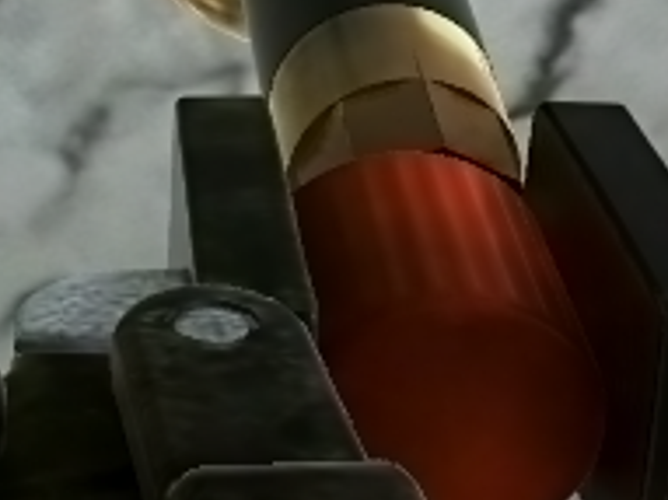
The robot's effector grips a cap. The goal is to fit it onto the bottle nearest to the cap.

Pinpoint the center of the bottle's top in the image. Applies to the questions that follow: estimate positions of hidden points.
(424, 247)
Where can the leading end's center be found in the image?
(398, 274)
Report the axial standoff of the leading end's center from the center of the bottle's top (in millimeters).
9.5
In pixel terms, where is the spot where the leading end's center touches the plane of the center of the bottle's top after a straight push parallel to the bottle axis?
(381, 209)
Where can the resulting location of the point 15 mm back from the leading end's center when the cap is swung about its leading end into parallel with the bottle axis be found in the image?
(427, 390)
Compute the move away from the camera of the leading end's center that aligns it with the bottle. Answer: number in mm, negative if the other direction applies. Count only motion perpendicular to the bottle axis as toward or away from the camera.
4.6
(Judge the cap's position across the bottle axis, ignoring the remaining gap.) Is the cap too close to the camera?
Yes.
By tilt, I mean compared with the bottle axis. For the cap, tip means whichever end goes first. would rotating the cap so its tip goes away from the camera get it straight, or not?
yes
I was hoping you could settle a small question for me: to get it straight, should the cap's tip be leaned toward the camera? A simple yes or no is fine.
No
